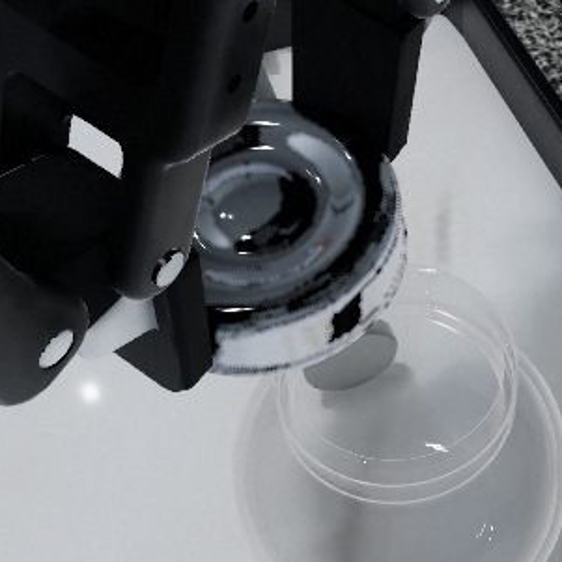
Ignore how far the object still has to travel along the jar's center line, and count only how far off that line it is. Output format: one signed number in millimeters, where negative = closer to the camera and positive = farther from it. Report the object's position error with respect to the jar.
10.4
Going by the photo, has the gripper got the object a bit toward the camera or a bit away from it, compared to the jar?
A bit away from the camera, 10.4 mm.
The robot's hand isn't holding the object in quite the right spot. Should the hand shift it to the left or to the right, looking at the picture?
It should shift it to the right.
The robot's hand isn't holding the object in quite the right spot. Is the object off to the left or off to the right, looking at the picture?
It's off to the left.
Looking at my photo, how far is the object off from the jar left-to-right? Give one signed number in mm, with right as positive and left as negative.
-21.9 mm
